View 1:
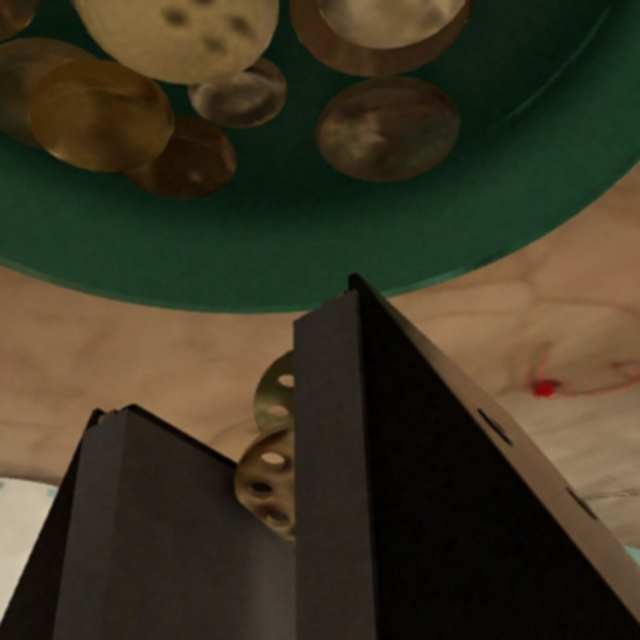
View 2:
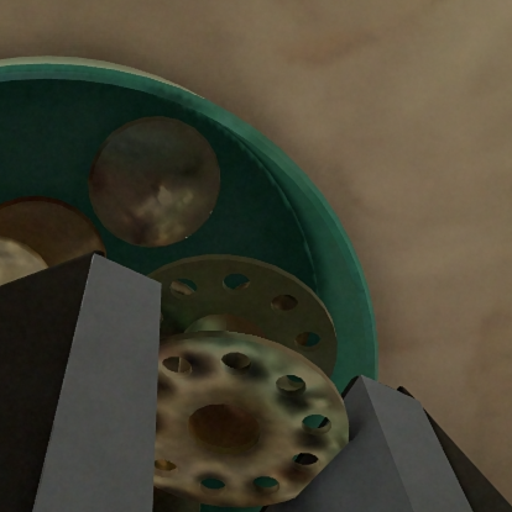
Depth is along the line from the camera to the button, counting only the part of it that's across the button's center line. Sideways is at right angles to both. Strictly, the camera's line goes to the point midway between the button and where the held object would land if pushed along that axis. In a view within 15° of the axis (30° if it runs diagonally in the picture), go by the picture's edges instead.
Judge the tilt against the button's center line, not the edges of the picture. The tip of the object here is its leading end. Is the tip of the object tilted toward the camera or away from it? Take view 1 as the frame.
away
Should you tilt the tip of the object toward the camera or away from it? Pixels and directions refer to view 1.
toward
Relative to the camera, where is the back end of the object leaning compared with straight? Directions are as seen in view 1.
Toward the camera
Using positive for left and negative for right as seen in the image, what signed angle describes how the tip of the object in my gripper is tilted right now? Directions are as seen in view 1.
-6°
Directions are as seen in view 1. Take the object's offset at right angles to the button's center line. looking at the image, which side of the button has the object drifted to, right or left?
left
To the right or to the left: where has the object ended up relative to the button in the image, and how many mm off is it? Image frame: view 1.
To the left, 6 mm
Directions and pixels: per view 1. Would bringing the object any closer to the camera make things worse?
Yes
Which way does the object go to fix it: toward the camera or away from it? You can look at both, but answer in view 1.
Away from the camera, 2 mm.
